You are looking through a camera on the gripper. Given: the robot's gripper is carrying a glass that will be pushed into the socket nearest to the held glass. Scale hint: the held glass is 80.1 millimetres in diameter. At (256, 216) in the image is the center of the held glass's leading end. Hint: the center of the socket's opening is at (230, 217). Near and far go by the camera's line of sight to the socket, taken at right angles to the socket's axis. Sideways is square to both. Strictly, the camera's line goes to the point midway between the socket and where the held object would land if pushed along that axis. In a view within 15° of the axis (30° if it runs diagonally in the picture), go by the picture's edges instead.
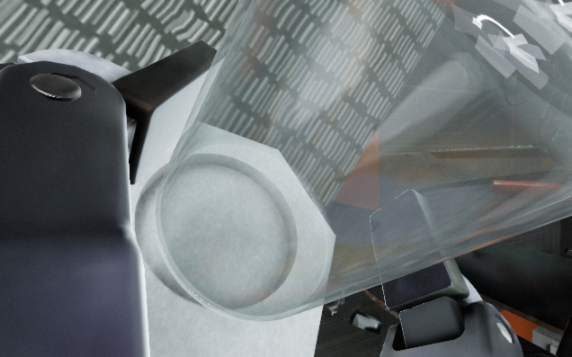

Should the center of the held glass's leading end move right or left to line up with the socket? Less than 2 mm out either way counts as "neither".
Left
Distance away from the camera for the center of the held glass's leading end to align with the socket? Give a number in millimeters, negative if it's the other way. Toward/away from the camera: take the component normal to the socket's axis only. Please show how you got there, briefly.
Leading end at (256, 216), socket at (230, 217)
Gap along the axis ≈ 22.2 mm
Pushed straight in, it lands at (236, 236)
Its miss has a component of 10.5 px toward the camera
Scale that way ≈ 1.7 px/mm
Offset = 10.5 / 1.7 = 6.2 mm
Answer: 6.2
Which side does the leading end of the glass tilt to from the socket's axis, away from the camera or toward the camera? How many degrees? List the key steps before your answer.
If it were straight, the glass would be seen about 40° from end-on
It's seen about 39° from end-on
Its rear end leans 40 - 39 = 1° toward the camera, so its leading end points away from the camera
Answer: 1 deg away
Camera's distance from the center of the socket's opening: 12.5 cm
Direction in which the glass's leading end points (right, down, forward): [-0.54, 0.55, 0.64]
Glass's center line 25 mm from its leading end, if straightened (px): (288, 184)
